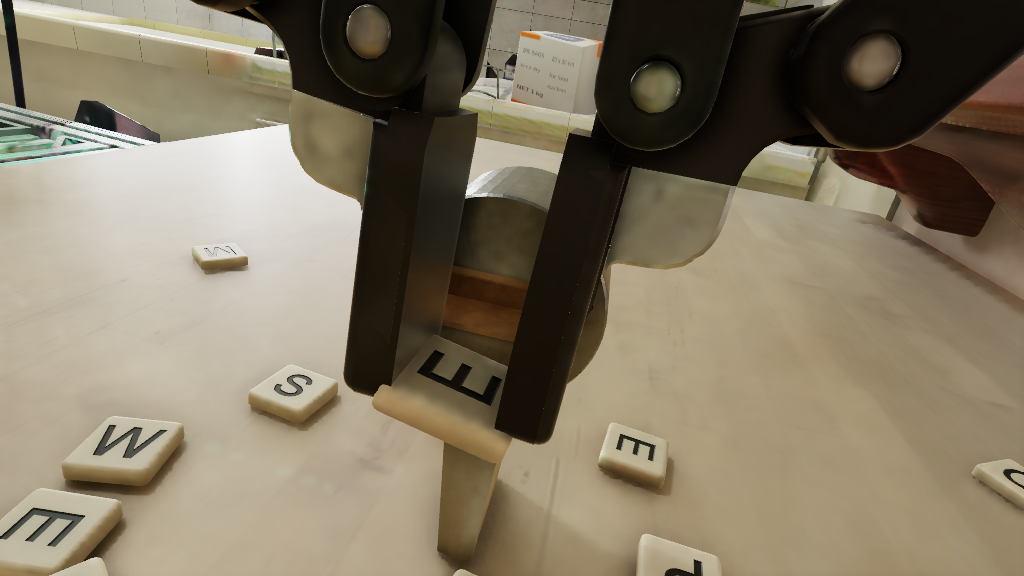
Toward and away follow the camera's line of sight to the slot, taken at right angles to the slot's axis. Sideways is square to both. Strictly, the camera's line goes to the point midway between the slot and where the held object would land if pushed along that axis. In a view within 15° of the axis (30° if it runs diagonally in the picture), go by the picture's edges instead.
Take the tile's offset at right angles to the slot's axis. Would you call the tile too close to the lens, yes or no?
No
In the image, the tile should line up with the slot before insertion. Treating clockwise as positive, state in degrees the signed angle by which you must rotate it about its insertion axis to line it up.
-12°
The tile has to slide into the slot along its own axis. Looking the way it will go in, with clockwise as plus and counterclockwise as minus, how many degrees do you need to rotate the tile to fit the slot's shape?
-12°
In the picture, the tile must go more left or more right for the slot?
More left
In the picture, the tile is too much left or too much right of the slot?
Too much right
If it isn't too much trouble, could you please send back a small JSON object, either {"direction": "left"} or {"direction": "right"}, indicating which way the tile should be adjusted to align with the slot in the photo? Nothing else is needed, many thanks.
{"direction": "left"}
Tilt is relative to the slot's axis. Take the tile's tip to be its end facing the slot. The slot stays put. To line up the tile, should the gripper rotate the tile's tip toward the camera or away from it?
Rotate the tip 4° toward the camera.
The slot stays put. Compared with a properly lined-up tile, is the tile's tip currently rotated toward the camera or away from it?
The tip is rotated 4° away from the camera.
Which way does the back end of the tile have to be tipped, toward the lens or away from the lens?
Away from the lens
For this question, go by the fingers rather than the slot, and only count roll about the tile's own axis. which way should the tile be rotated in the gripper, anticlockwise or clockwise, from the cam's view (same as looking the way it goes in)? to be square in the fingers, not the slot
anticlockwise
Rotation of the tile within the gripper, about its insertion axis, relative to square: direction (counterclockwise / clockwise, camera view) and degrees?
clockwise, 9°
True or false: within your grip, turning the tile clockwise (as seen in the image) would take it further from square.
True
